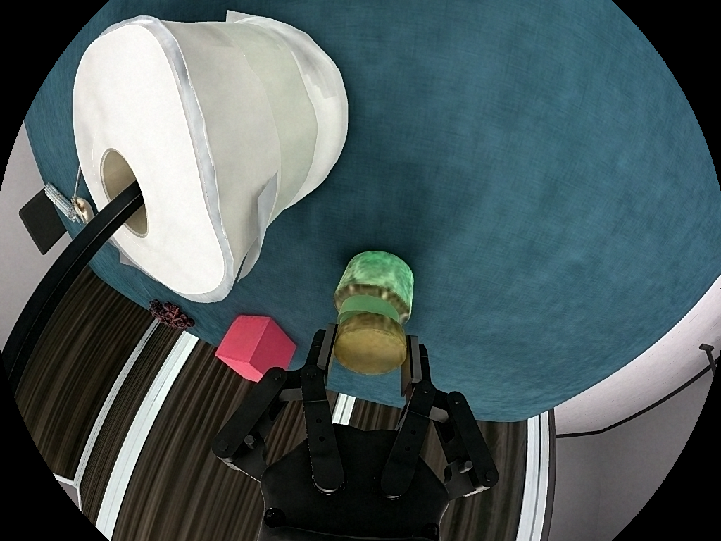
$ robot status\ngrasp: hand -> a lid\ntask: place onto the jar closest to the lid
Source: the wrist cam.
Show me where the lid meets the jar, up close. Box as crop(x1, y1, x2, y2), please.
crop(290, 260, 430, 400)
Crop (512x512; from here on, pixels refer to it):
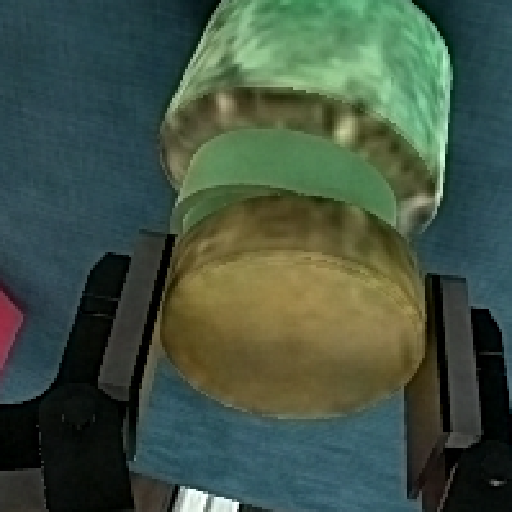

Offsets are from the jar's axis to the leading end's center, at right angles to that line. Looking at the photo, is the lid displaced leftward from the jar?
No

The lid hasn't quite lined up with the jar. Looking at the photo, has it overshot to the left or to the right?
It has overshot to the right.

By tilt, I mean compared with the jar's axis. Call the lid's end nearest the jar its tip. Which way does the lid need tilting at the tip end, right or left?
Right

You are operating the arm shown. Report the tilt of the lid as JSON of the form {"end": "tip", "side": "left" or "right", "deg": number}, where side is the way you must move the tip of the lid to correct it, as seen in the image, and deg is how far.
{"end": "tip", "side": "right", "deg": 7}

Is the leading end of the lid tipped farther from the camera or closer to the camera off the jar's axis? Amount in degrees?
13° farther
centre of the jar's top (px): (276, 251)
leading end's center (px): (296, 285)
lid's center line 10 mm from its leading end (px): (292, 326)
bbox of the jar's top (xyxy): [169, 184, 386, 308]
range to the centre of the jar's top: 17.7 cm
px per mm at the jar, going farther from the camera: 2.7
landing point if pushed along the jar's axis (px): (303, 258)
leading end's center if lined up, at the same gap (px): (268, 279)
